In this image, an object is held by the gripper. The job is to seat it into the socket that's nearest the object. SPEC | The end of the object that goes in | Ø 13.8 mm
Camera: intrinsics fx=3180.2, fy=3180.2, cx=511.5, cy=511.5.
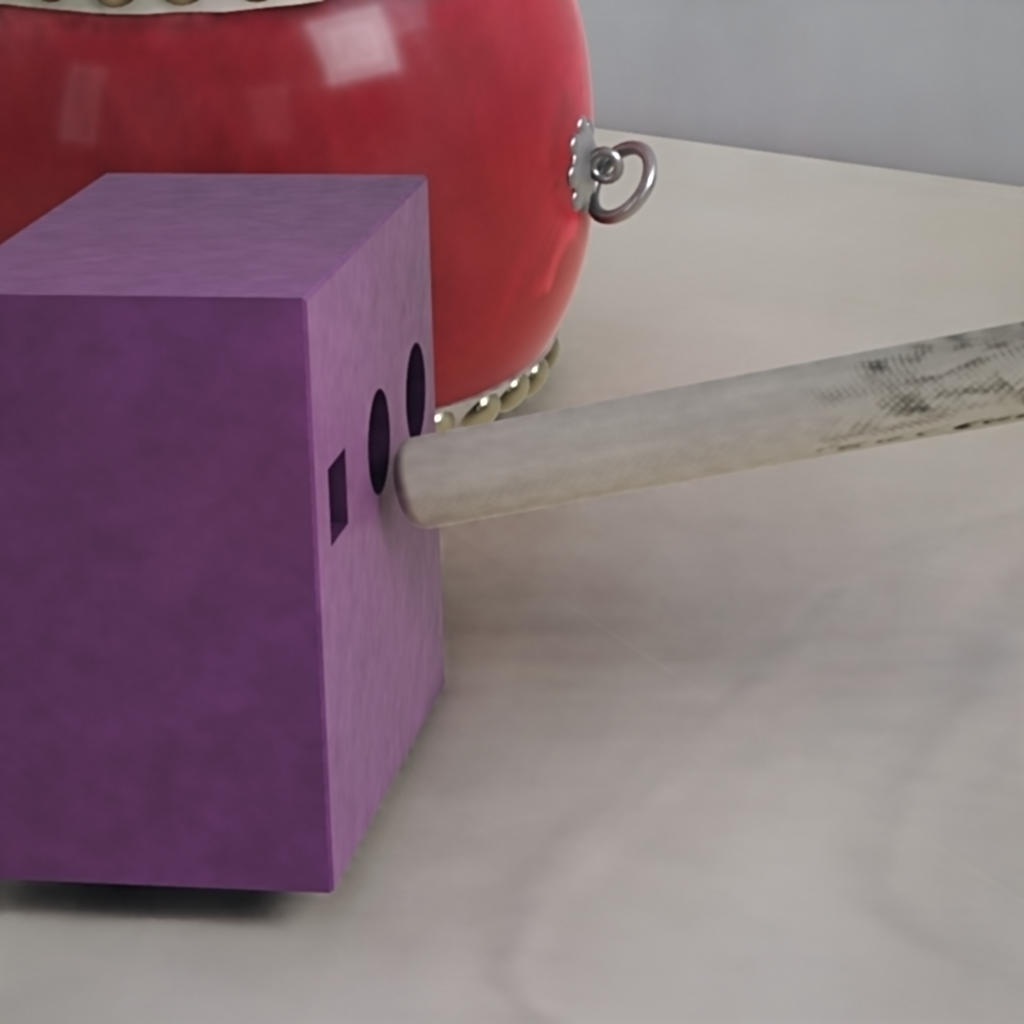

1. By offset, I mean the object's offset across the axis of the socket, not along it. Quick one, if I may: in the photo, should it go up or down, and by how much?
Up, 6.4 mm

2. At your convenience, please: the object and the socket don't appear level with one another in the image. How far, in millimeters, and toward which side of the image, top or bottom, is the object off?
Toward the bottom, 6.4 mm

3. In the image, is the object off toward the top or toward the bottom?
Bottom

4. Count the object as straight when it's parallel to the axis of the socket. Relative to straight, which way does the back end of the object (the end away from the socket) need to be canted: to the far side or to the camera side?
Far side

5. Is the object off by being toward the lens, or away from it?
Away from the lens, 3.7 mm.

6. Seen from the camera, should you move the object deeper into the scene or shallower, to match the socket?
Shallower

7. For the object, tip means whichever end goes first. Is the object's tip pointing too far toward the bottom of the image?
Yes
